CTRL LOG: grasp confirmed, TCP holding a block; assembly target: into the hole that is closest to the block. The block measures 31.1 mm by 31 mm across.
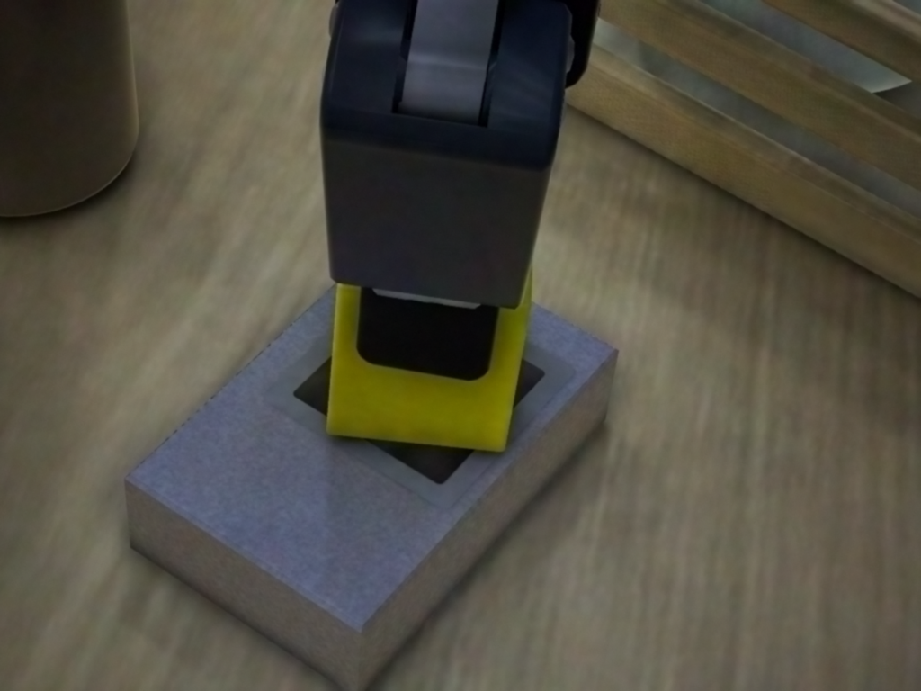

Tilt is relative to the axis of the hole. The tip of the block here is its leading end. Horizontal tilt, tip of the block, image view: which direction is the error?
Left
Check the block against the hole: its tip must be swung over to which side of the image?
Right
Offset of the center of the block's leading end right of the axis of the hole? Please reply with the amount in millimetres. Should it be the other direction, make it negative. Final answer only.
0.1
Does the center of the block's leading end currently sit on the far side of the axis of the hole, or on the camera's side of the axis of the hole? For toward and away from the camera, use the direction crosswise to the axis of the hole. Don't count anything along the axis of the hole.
Far side
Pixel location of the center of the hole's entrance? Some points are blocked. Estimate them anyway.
(420, 383)
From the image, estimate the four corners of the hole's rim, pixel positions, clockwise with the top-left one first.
(290, 394), (401, 288), (547, 372), (440, 486)
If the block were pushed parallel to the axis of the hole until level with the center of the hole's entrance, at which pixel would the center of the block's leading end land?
(421, 380)
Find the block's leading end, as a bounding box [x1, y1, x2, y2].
[326, 301, 511, 452]
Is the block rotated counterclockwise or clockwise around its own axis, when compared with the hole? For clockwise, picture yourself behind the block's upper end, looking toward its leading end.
Counterclockwise
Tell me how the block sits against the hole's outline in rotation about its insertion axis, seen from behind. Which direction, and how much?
Counterclockwise, 32.4 degrees
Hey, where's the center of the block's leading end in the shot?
(421, 375)
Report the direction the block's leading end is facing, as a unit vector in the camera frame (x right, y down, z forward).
[-0.10, 0.66, 0.75]
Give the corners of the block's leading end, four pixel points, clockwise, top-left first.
(342, 301), (511, 319), (505, 452), (326, 434)
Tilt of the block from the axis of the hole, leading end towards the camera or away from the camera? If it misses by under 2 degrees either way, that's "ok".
ok
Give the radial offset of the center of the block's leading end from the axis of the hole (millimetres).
0.7 mm
